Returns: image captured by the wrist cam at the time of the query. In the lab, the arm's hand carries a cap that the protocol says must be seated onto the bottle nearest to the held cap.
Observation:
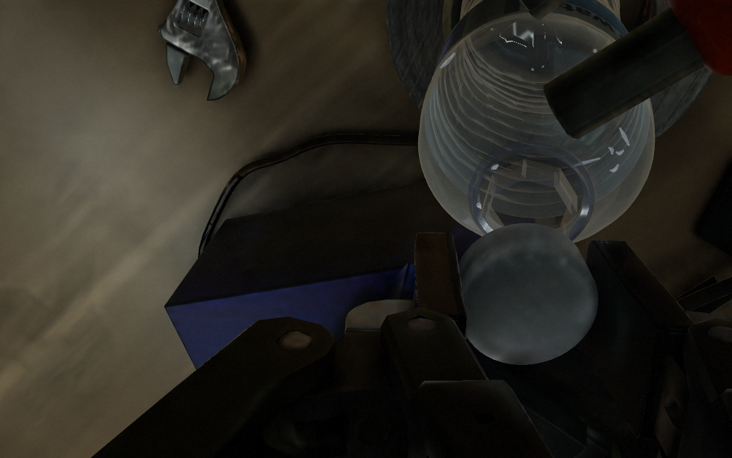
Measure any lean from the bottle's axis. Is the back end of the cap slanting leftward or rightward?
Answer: It slants rightward.
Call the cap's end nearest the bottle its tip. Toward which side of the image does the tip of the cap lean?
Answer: Left
